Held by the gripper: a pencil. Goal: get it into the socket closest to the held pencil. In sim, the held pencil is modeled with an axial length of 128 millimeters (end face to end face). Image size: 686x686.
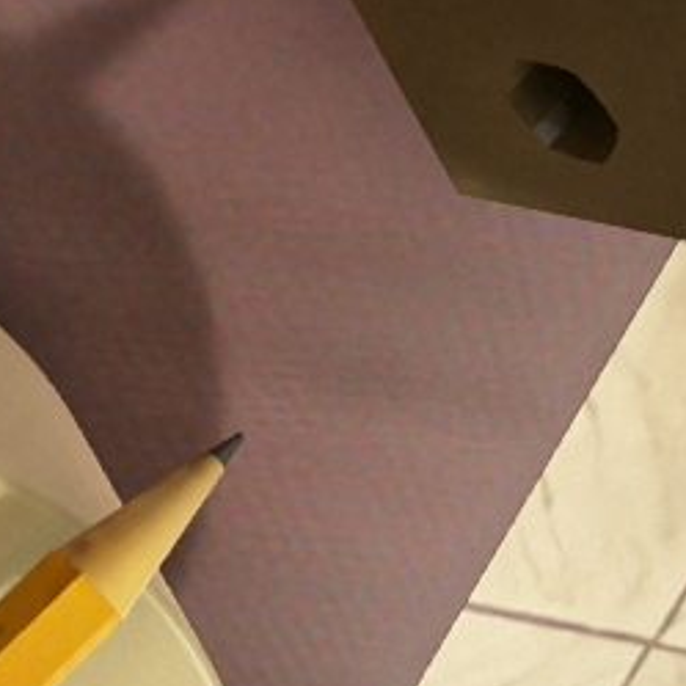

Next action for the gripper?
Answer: Shift the pencil 4 mm closer to the camera. Then push it straight in.
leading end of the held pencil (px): [241, 434]
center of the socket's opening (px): [560, 111]
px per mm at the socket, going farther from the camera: 7.0
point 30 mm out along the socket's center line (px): [296, 381]
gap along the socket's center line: 35 mm
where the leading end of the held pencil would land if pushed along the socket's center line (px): [540, 130]
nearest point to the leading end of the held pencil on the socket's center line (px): [252, 425]
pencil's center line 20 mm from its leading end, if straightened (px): [62, 617]
